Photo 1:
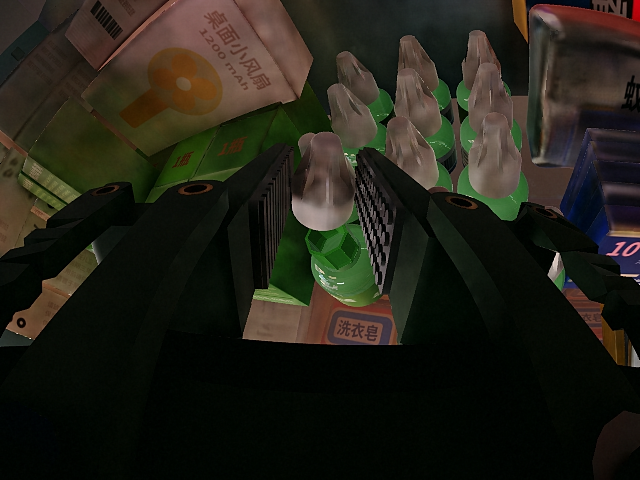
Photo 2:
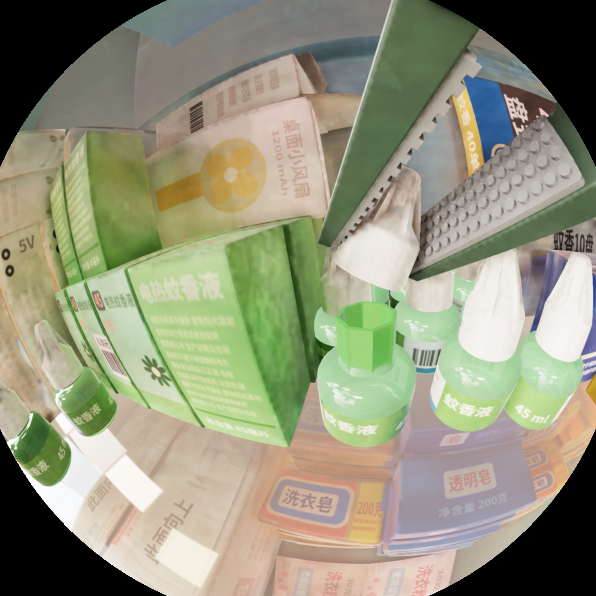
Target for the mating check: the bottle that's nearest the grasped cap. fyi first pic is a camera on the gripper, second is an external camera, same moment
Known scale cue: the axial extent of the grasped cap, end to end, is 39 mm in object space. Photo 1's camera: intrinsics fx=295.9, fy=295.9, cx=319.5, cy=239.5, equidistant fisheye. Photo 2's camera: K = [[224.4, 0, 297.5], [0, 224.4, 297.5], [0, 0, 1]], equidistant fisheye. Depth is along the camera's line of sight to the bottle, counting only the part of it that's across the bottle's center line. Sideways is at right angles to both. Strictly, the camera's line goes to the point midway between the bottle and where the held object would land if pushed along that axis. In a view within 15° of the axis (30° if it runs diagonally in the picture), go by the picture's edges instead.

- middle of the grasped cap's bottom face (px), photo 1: (322, 204)
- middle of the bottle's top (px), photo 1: (325, 235)
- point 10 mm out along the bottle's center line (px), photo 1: (316, 224)
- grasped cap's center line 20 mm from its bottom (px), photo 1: (324, 175)
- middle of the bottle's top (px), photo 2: (366, 314)
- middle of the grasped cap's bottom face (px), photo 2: (368, 273)
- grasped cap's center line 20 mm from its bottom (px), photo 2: (389, 221)
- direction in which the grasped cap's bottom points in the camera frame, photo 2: [-0.30, 0.86, 0.41]
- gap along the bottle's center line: 11.1 mm
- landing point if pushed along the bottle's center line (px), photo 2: (369, 302)
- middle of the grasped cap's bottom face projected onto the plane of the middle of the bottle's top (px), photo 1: (332, 217)
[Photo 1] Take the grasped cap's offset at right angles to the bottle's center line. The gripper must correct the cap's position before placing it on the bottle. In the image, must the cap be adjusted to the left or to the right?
To the left
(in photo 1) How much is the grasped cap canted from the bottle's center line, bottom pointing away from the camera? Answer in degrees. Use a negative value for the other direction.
16.4
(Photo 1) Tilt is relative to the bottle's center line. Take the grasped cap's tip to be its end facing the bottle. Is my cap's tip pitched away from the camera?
Yes.
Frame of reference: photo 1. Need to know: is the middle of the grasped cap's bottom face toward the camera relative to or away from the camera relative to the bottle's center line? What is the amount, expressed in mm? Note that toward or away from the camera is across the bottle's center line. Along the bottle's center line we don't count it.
5.9 mm away
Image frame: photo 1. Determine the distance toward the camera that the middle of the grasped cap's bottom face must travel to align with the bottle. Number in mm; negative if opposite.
5.9
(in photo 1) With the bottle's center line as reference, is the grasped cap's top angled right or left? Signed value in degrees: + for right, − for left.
21.2
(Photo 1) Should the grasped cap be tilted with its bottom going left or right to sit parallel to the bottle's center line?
right
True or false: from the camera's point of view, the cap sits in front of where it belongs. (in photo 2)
False
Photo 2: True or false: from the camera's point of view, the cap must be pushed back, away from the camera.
False
